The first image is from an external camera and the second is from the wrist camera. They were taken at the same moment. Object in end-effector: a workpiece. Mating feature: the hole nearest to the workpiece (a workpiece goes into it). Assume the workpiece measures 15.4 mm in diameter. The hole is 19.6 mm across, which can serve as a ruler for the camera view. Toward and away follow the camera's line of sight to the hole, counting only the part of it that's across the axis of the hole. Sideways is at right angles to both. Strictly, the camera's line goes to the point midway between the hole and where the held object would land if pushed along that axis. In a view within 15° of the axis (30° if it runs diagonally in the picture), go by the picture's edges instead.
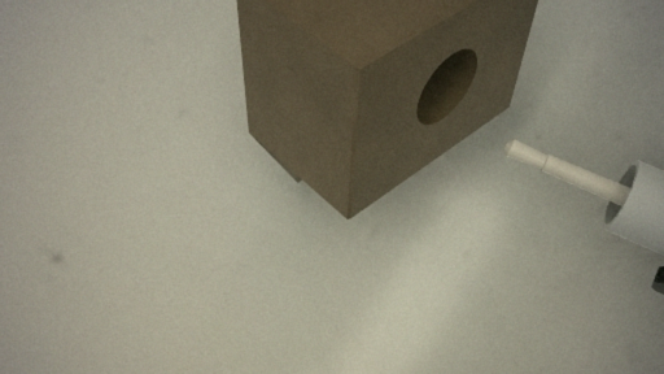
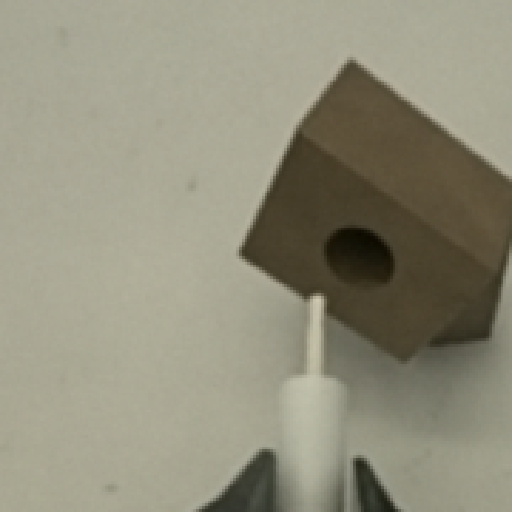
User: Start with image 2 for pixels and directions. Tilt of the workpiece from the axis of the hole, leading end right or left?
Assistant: Left
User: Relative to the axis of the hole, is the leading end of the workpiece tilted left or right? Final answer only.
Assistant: Left
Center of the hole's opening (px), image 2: (359, 259)
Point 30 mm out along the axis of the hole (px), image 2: (319, 334)
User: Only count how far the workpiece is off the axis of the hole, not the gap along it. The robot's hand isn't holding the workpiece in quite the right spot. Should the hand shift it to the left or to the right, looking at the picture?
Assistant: It should shift it to the right.
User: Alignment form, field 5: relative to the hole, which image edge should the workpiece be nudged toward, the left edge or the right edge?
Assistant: Right edge
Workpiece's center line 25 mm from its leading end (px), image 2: (314, 390)
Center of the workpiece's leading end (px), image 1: (505, 145)
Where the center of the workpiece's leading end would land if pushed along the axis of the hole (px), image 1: (433, 94)
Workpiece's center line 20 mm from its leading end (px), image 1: (597, 185)
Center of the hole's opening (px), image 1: (447, 87)
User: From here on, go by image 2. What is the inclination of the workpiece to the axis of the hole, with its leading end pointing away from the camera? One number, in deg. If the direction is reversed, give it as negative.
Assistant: -11
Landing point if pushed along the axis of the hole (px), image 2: (345, 246)
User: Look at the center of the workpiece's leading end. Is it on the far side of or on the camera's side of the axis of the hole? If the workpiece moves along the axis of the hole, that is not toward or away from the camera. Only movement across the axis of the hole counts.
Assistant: Camera's side
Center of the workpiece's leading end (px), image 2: (317, 295)
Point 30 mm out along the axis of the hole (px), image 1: (555, 162)
